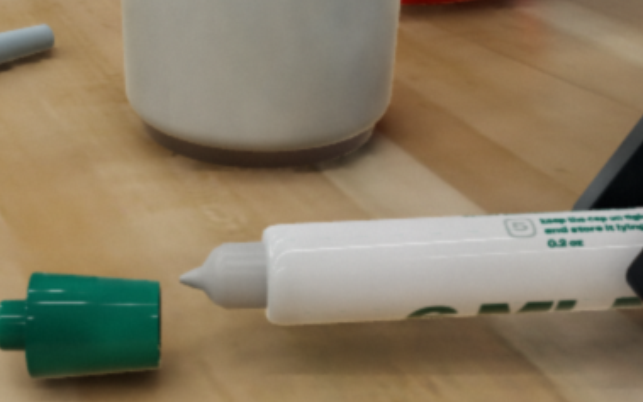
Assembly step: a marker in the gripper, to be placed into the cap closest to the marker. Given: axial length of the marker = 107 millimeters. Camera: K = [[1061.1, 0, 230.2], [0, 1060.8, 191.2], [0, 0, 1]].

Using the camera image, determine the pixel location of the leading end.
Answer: [179, 279]

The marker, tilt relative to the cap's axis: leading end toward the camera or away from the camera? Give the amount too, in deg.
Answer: 1° away

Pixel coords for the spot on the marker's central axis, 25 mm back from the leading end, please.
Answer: [321, 272]

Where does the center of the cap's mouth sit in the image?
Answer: [159, 324]

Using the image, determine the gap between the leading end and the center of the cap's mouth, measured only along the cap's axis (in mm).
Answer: 3.4

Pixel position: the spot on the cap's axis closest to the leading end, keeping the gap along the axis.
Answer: [179, 324]

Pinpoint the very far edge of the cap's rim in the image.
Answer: [160, 323]

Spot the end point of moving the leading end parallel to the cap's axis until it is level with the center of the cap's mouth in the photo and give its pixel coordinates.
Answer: [160, 279]

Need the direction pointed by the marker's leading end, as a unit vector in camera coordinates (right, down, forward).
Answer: [-1.00, 0.05, -0.03]

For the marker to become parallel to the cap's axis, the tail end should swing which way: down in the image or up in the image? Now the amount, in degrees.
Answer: 2° down
